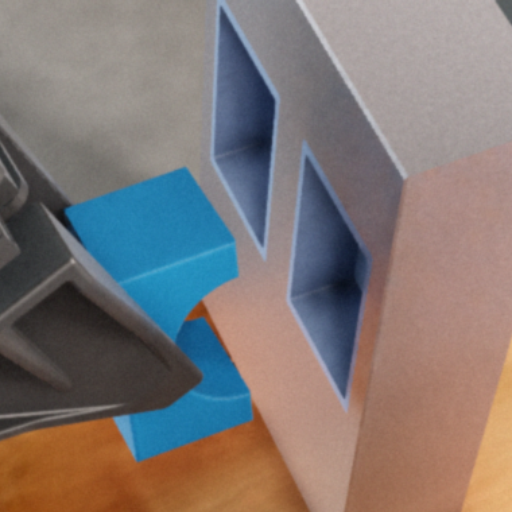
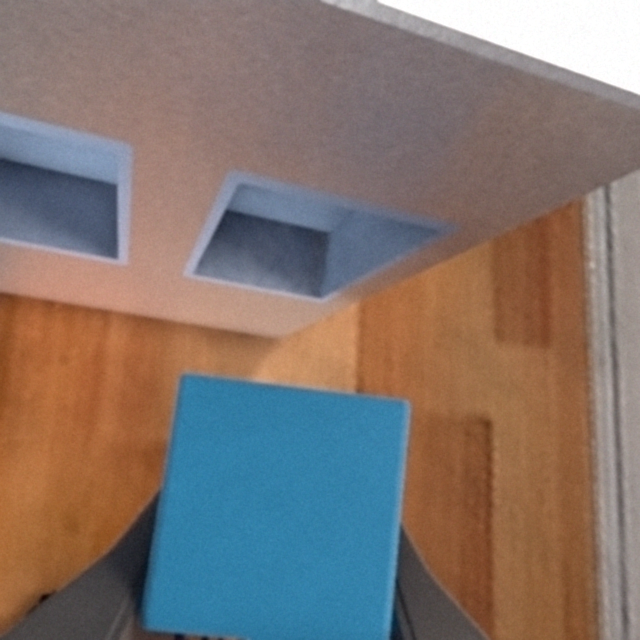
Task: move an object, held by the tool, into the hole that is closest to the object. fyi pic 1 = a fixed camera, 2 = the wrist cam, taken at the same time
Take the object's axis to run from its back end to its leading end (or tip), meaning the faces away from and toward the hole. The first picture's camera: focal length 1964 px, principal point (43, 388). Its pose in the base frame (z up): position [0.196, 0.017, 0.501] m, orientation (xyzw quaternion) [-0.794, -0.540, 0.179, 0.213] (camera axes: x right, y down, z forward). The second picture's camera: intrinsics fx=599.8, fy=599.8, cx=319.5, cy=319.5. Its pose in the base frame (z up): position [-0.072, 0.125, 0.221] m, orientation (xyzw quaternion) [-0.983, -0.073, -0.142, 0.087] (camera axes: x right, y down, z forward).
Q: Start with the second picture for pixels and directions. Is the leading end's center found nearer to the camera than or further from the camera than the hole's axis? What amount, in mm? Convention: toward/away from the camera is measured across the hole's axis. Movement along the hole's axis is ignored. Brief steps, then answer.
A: The second picture: leading end at (290, 396), hole at (291, 256)
The first picture: leading end at (220, 295), hole at (326, 281)
Let g be the gap along the axis, d the offset away from the second picture's camera, and s the offset to the right in the second picture
s ≈ 3.2 mm
In the second picture it looks 24.3 mm out along the axis: 0.96 g + 0.29 d = 24.3
In the first picture it looks -5.0 mm across the axis (down is positive): 0.7 d + 0.71 s = -5.0
Solving: g = 28.5 mm, d = -10.4 mm
=> 10.4 mm nearer

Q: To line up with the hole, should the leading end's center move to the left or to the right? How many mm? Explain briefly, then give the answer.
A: Leading end at (290, 396), hole at (291, 256)
Gap along the axis ≈ 28.5 mm
Pushed straight in, it lands at (310, 243)
Its miss has a component of 16.7 px to the right
Scale that way ≈ 5.17 px/mm
Offset = 16.7 / 5.17 = 3.2 mm
=> 3.2 mm left

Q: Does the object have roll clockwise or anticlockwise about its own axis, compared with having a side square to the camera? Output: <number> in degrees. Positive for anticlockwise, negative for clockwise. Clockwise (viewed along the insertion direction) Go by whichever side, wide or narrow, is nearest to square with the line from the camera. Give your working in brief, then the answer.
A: Across its leading end, its midline runs from (205, 386) to (374, 407)
Square to the camera, that would run from (205, 386) to (375, 407)
So it's rolled about 1° clockwise
=> -1

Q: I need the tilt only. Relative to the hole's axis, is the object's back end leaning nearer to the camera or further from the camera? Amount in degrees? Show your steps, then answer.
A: If it were straight, the object would be seen about 87° from end-on
It's seen about 87° from end-on
Its back end leans 87 - 87 = 0°
=> 0°

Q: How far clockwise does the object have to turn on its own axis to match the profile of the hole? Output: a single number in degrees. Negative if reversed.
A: 14
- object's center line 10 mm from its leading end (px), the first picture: (181, 309)
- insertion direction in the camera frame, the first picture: [0.93, -0.33, 0.14]
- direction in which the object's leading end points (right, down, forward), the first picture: [0.93, -0.33, 0.14]
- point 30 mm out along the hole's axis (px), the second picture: (271, 405)
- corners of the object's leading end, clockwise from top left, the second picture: (179, 371), (412, 401), (353, 410), (220, 394)
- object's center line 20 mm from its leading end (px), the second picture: (275, 514)
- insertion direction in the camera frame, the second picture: [0.12, -0.97, 0.19]
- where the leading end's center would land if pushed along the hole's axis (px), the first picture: (330, 257)
